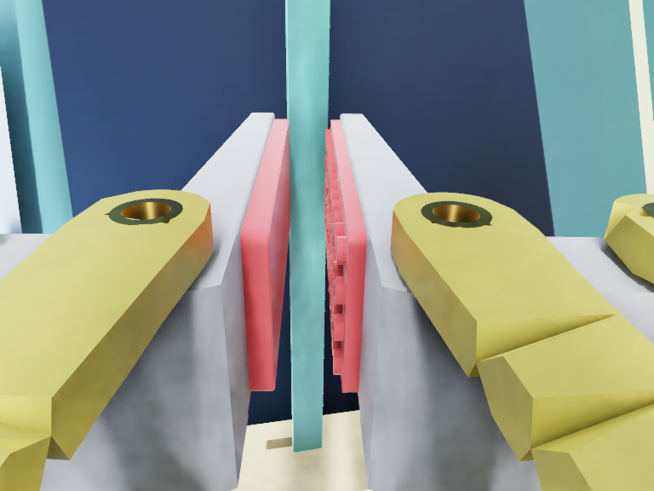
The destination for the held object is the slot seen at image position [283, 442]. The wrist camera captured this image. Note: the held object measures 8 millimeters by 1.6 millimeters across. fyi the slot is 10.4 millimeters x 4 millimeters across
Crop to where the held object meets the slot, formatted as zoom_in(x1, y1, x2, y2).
zoom_in(230, 301, 420, 491)
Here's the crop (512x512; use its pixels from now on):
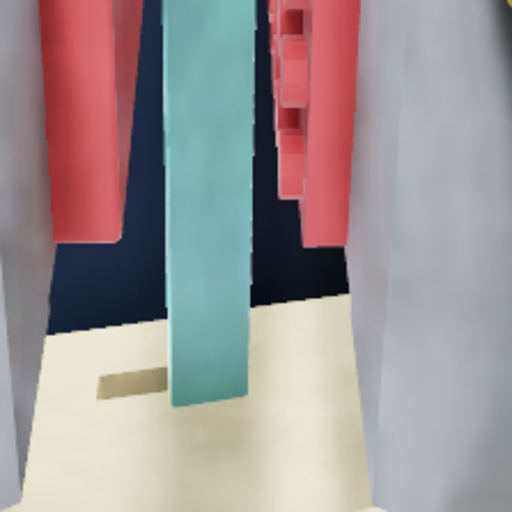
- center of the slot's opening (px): (144, 381)
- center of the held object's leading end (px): (208, 397)
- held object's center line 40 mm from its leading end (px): (209, 71)
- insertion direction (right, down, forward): [0.13, 0.94, 0.33]
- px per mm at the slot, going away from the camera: 6.1
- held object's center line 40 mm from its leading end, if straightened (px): (147, 48)
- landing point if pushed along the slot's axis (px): (215, 436)
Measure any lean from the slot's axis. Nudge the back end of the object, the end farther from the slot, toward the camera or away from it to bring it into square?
Away from it
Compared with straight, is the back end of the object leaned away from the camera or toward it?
Toward the camera
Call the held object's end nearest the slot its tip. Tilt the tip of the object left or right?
Right
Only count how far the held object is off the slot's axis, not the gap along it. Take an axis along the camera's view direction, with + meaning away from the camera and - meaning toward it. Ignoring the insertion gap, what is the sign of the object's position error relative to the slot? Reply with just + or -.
-
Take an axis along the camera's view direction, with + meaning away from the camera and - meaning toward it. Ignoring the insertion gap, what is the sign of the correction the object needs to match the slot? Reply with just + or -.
+
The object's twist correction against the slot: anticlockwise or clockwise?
The twist correction is clockwise.
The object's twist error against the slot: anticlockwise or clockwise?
The twist error is anticlockwise.
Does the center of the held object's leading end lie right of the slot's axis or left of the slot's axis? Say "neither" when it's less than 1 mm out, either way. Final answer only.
right
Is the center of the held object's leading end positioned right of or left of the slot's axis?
right
